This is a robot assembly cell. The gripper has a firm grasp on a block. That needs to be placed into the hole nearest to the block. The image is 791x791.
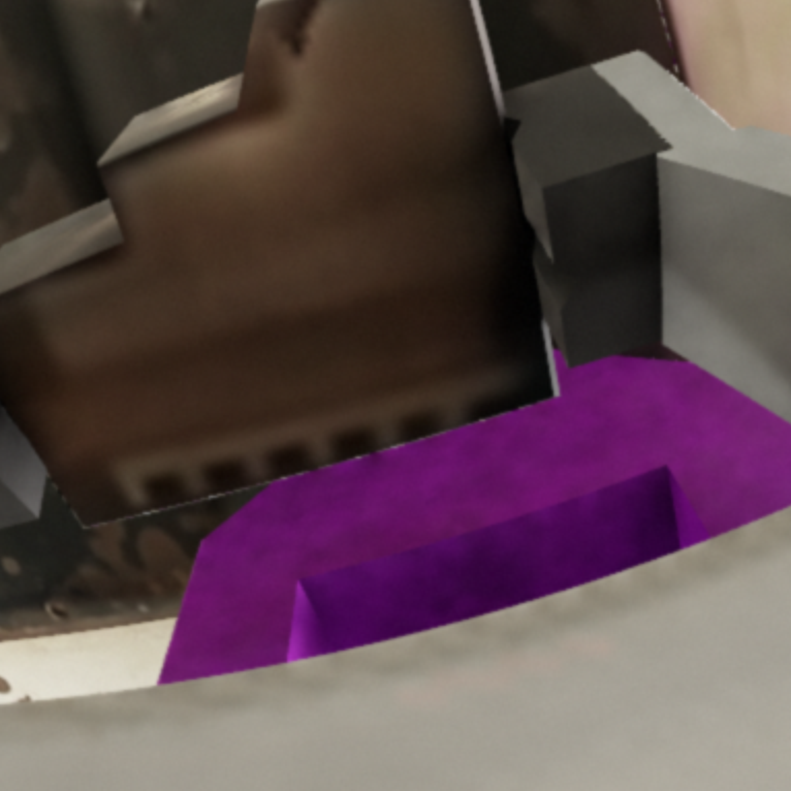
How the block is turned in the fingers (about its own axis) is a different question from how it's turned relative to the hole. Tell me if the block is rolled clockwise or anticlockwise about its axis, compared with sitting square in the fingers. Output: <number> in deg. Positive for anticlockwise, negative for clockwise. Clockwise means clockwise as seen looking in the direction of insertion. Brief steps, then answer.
Across its leading end, its midline runs from [96, 483] to [539, 355]
Square in the fingers, that would run from [97, 482] to [539, 356]
So it's rolled about 0°
Final answer: 0

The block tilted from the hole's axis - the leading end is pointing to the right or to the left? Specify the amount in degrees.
1° left

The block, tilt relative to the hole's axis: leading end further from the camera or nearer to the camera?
Further

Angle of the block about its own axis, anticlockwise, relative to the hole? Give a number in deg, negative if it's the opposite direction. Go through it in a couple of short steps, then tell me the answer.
Across its leading end, its midline runs from [96, 483] to [539, 355]
Matched to the hole, that would run from [98, 477] to [541, 360]
So it's rolled about 2° anticlockwise
Final answer: 2

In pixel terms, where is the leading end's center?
[307, 426]

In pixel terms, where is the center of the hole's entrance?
[489, 570]

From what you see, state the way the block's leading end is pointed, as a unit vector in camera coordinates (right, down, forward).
[0.32, 0.84, 0.43]

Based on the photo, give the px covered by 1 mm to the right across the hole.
8.5

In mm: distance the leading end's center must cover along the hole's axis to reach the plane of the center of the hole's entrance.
27.1 mm

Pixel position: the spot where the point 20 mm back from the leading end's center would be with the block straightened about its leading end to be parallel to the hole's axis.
[228, 246]

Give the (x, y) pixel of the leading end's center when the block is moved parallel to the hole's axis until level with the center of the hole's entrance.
[393, 613]
